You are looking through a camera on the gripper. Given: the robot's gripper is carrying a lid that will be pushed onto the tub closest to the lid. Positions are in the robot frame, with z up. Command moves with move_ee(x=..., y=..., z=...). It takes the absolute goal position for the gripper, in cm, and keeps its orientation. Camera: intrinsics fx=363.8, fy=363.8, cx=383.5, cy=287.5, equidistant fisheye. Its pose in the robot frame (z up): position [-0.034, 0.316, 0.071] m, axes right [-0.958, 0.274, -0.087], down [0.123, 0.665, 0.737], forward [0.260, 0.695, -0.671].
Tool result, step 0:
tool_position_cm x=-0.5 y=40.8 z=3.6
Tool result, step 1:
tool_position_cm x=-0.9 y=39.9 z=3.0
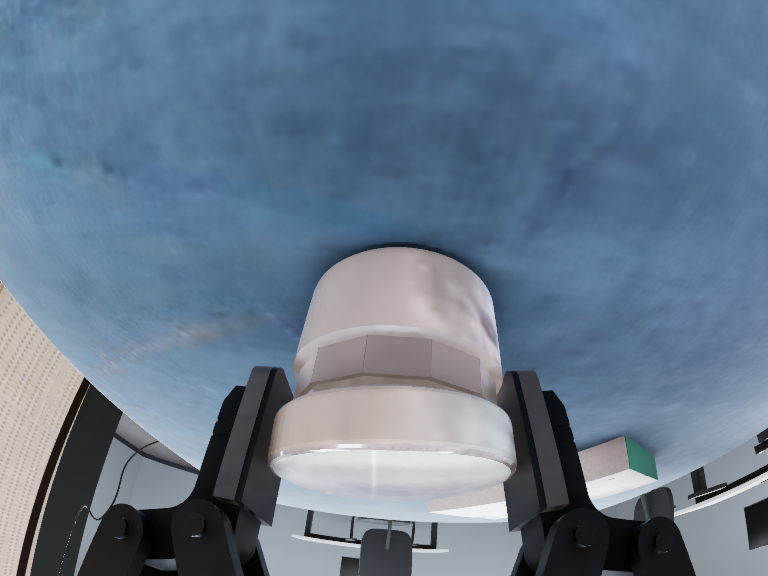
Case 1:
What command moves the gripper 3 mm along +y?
move_ee(x=-0.9, y=40.2, z=3.0)
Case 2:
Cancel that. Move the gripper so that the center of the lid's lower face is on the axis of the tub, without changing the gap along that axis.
move_ee(x=-0.9, y=40.0, z=3.0)
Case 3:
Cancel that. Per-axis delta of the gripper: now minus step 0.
x=-0.4 y=-0.9 z=-0.6
